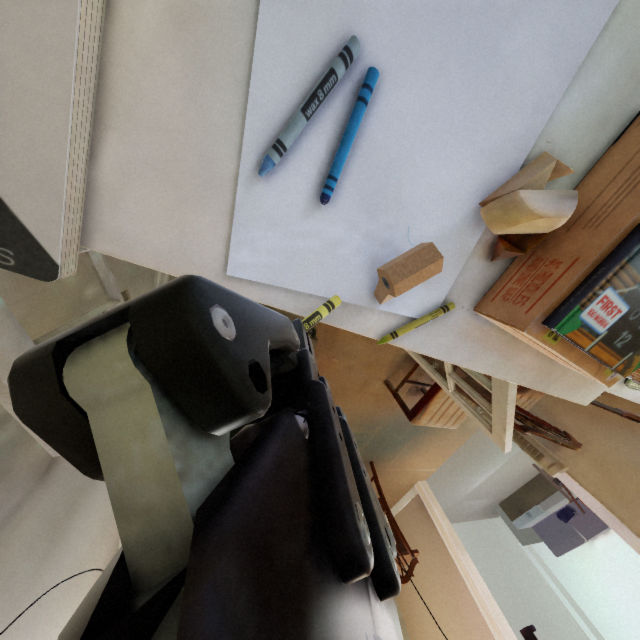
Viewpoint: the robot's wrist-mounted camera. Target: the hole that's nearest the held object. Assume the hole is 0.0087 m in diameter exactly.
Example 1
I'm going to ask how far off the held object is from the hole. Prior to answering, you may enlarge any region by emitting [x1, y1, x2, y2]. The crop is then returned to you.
[290, 240, 400, 350]
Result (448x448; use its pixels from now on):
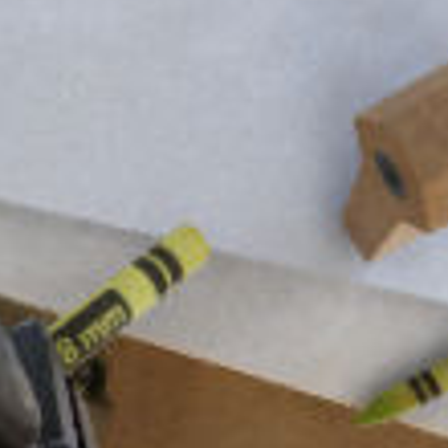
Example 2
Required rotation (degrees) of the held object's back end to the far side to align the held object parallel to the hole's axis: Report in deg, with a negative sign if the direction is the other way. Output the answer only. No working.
27
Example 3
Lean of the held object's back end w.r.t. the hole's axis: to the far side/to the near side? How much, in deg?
27° to the near side
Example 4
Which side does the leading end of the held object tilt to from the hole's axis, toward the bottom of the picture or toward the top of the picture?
Up
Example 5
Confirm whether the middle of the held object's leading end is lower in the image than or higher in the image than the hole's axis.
Higher
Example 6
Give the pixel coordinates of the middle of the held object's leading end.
(194, 241)
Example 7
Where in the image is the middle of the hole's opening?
(390, 175)
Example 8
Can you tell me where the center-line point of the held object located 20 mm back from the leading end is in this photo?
(115, 304)
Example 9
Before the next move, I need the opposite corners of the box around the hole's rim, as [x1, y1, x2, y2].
[376, 153, 403, 196]
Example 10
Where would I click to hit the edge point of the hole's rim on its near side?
(397, 171)
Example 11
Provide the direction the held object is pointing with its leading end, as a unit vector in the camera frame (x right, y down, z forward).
[0.71, -0.58, 0.39]
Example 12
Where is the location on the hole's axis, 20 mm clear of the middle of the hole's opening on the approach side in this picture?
(292, 231)
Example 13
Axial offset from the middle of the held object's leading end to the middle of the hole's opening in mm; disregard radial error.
36.2 mm
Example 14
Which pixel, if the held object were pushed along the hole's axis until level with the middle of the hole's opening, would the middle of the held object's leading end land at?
(370, 140)
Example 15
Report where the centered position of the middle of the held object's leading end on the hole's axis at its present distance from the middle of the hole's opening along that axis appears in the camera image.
(213, 275)
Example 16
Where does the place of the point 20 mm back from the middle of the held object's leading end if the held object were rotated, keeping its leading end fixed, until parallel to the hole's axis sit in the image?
(99, 296)
